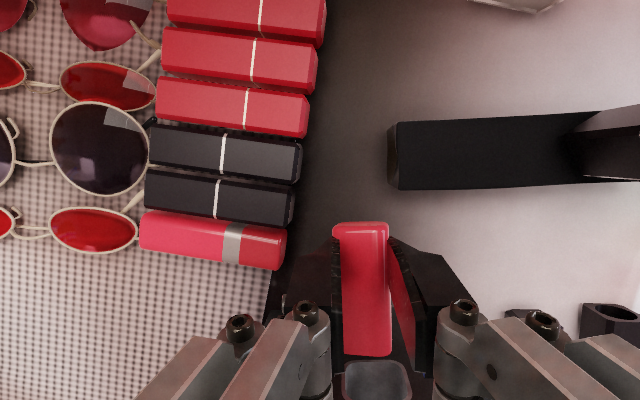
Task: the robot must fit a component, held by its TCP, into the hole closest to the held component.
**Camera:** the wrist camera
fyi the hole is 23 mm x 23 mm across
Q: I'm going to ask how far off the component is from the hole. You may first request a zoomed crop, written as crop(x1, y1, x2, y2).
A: crop(240, 130, 510, 400)
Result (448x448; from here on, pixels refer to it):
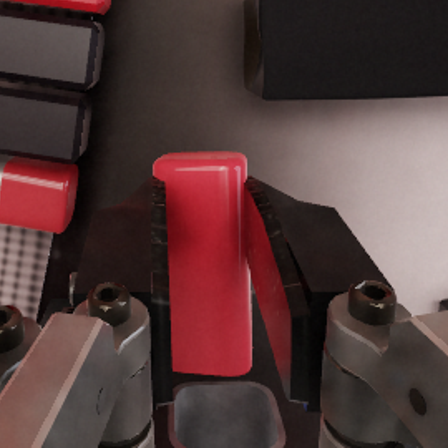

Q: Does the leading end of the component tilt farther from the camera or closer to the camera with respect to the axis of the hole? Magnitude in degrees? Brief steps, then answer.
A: If it were straight, the component would be seen about 59° from end-on
It's seen about 65° from end-on
Its tail end leans 65 - 59 = 6° farther from the camera, so its leading end points closer to the camera
So: Closer, 6 deg

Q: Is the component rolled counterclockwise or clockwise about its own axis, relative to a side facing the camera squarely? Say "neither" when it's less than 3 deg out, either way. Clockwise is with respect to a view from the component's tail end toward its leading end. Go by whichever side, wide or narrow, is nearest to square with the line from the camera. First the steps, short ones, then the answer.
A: Across its leading end, its midline runs from [163, 349] to [252, 355]
Square to the camera, that would run from [162, 351] to [251, 353]
So it's rolled about 6° clockwise
So: Clockwise

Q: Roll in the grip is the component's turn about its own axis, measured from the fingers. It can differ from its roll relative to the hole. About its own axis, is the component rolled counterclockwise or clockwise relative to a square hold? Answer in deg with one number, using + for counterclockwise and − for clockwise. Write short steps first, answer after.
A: Across its leading end, its midline runs from [163, 349] to [252, 355]
Square in the fingers, that would run from [162, 352] to [251, 351]
So it's rolled about 10° clockwise
So: -10

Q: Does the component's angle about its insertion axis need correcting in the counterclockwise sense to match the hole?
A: Yes.

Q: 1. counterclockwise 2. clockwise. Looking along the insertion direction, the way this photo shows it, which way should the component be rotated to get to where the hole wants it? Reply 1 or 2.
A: 1

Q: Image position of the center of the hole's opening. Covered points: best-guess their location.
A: [223, 414]

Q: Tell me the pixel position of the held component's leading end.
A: [206, 352]

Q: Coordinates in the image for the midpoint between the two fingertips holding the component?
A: [198, 185]

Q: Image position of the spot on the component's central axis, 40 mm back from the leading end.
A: [201, 181]

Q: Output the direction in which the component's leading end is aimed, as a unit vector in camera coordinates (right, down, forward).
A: [0.03, 1.00, 0.02]

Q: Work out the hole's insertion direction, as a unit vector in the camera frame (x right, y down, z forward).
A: [0.06, 0.99, 0.12]

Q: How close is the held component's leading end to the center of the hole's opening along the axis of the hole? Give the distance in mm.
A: 15.6 mm

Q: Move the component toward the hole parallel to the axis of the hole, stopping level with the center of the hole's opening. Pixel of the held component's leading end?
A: [209, 414]

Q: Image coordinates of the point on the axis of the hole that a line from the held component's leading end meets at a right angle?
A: [221, 352]
